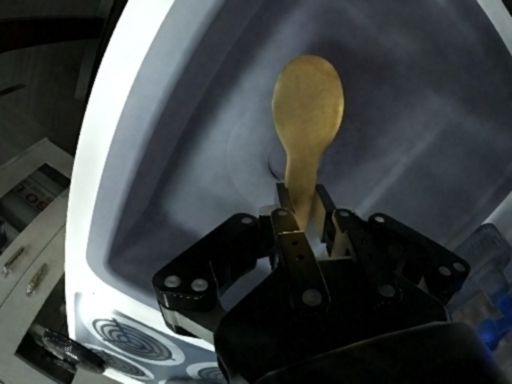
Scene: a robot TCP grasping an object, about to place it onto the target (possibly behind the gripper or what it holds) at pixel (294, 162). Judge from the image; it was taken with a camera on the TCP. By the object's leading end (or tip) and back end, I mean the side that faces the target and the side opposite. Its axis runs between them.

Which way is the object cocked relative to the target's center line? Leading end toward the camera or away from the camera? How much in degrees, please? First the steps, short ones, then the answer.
Leading end at (297, 183)
10 mm back along its center line: (299, 190)
If it were straight, that would be at (298, 191)
The difference has a component of 0.4 px toward the camera
At about 1.38 px/mm, that's 0.4 / 1.38 = 0.3 mm
Its back end leans asin(0.3 / 10) = 2° that way, so its leading end points away from the camera
Answer: 2 degrees away
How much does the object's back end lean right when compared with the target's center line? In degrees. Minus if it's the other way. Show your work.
Leading end at (297, 183)
10 mm back along its center line: (299, 190)
If it were straight, that would be at (298, 191)
The difference has a component of 0.3 px right
At about 1.62 px/mm, that's 0.3 / 1.62 = 0.2 mm
Its back end leans asin(0.2 / 10) = 1° that way, so its leading end points left
Answer: 1
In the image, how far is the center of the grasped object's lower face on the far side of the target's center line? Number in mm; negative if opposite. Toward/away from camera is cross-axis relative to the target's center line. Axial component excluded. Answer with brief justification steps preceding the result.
Leading end at (297, 183), target at (294, 162)
Gap along the axis ≈ 17.0 mm
Pushed straight on, it lands at (295, 171)
Its miss has a component of 9.0 px away from the camera
Scale that way ≈ 1.28 px/mm
Offset = 9.0 / 1.28 = 7.0 mm
Answer: 7.0
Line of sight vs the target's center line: 25 degrees
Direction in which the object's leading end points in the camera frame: [0.05, -0.49, 0.87]
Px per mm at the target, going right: 1.4
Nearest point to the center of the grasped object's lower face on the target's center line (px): (296, 173)
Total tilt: 2 degrees
